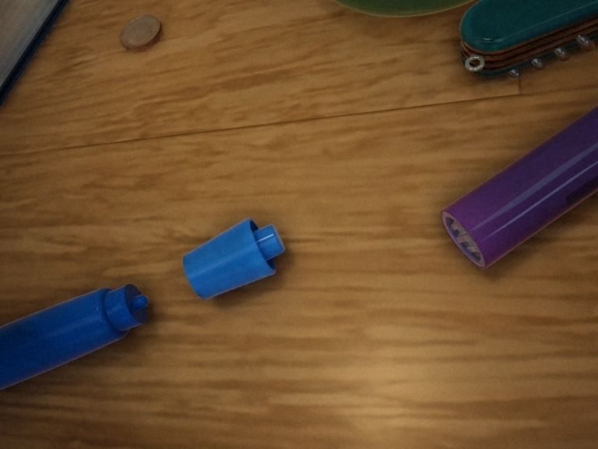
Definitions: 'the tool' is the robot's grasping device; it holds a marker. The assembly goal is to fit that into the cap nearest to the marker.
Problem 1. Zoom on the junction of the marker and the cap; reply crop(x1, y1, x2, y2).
crop(30, 180, 280, 430)
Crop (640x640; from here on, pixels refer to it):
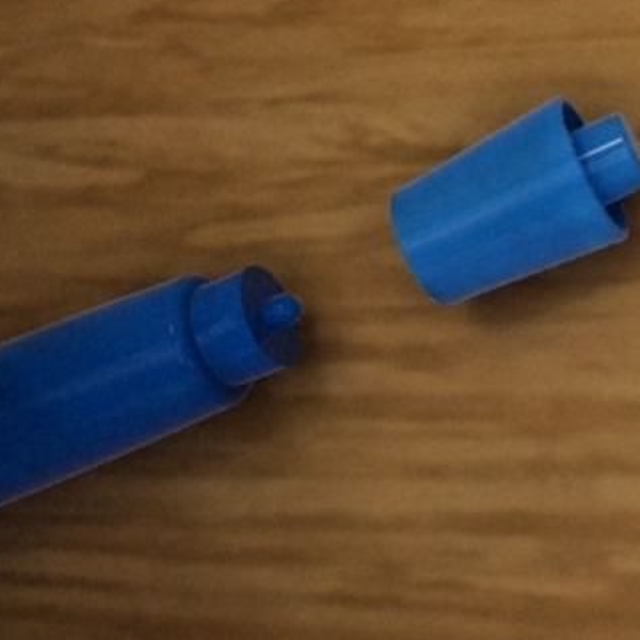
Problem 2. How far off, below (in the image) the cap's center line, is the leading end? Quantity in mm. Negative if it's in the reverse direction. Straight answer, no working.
-0.3
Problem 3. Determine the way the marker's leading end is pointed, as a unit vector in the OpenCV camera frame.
[0.92, -0.37, -0.11]
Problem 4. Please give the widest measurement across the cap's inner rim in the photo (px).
113
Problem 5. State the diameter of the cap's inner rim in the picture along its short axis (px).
33
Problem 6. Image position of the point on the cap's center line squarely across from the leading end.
(300, 306)
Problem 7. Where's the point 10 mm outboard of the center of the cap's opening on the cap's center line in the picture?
(343, 285)
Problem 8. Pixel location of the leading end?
(299, 303)
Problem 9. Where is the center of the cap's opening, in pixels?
(420, 248)
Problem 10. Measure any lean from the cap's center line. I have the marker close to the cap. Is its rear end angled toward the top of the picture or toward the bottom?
Top
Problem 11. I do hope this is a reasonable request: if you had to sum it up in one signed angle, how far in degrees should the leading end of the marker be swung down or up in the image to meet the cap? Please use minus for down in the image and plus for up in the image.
+3°
